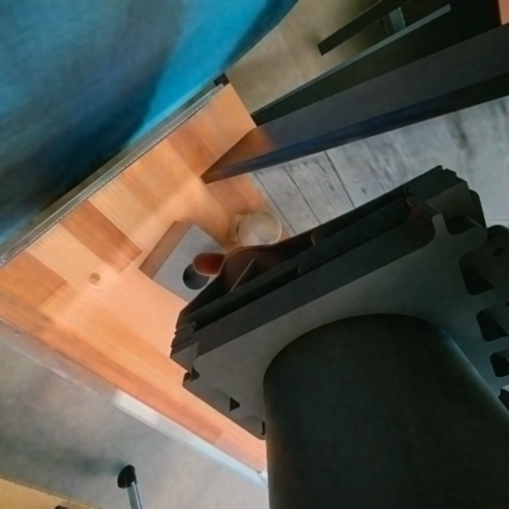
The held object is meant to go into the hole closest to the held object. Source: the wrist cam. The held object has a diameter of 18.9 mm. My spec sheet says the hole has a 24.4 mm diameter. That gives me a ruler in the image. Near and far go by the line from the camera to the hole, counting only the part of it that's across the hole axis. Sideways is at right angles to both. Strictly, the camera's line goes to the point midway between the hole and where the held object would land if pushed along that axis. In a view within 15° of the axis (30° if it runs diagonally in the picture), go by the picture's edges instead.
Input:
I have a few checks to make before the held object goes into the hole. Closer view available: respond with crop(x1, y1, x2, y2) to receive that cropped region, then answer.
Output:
crop(140, 220, 240, 320)
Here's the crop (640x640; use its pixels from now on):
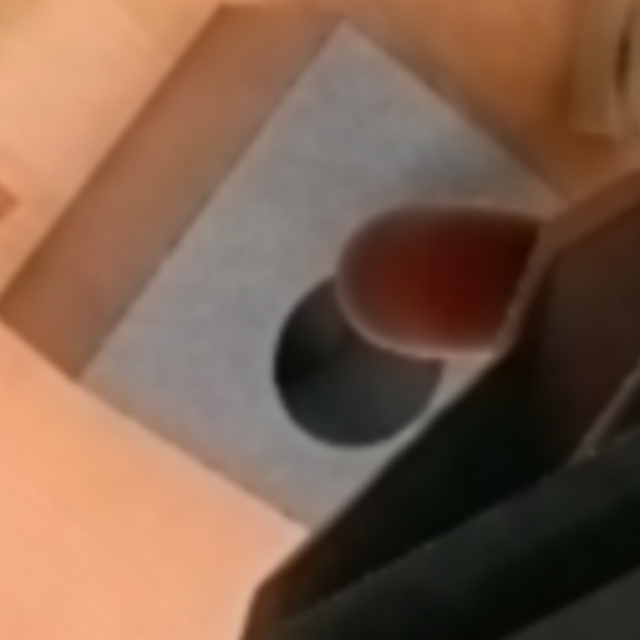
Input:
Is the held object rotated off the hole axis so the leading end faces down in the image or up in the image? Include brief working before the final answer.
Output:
Leading end at [395, 277]
30 mm back along its center line: [515, 281]
If it were straight, that would be at [498, 318]
The difference has a component of 40.8 px up in the image
At about 8.94 px/mm, that's 40.8 / 8.94 = 4.6 mm
Its tail end leans asin(4.6 / 30) = 9° that way, so its leading end points down in the image
Answer: Down
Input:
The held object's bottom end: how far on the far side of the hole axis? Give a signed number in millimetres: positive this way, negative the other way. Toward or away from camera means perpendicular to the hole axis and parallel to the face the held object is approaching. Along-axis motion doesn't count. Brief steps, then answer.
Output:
Leading end at [395, 277], hole at [361, 359]
Gap along the axis ≈ 15.0 mm
Pushed straight in, it lands at [351, 260]
Its miss has a component of 51.1 px towards the camera
Scale that way ≈ 6.93 px/mm
Offset = 51.1 / 6.93 = 7.4 mm
Answer: -7.4
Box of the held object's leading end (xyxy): [331, 209, 455, 346]
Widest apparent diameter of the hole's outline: 184 px
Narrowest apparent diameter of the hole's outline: 166 px
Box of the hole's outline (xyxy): [273, 269, 445, 448]
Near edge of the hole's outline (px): [283, 324]
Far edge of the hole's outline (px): [436, 391]
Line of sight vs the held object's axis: 26°
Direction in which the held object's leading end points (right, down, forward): [-0.60, 0.01, 0.80]
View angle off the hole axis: 24°
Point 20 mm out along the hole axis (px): [421, 389]
